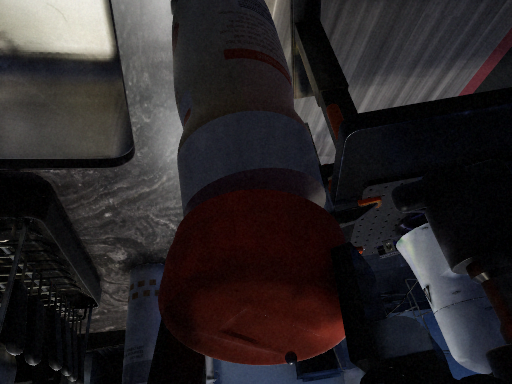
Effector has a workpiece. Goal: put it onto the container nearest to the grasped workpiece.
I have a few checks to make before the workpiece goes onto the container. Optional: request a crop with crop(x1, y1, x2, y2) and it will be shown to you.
crop(110, 110, 350, 350)
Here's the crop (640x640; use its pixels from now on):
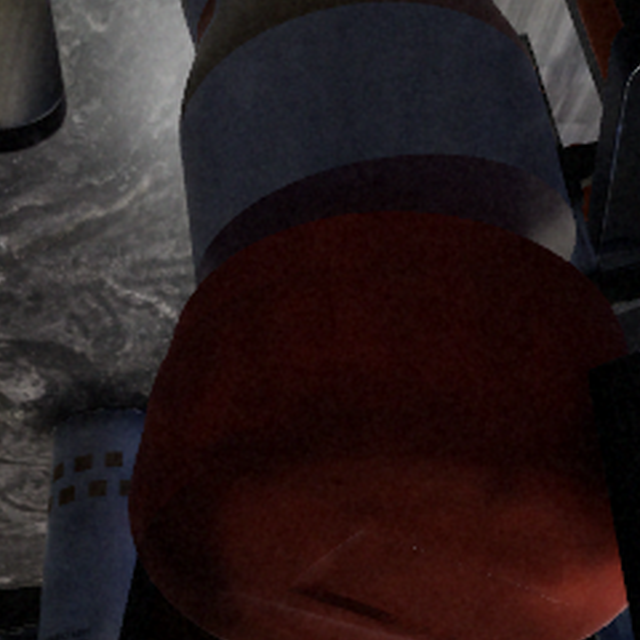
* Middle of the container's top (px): [389, 277]
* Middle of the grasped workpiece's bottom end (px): [398, 379]
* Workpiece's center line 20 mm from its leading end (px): [395, 489]
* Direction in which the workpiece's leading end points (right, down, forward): [0.02, -0.66, 0.75]
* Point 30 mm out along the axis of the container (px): [417, 443]
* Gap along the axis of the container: 19.1 mm
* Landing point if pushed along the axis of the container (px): [381, 277]
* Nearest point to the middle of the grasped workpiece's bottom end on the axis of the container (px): [406, 378]

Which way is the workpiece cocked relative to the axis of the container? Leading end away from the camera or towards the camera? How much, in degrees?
15° away

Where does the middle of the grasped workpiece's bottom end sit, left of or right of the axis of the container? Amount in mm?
1.3 mm left

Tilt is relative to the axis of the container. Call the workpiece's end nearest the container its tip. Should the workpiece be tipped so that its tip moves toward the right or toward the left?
Its tip should move toward the left.

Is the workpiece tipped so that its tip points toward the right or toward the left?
Its tip points toward the right.
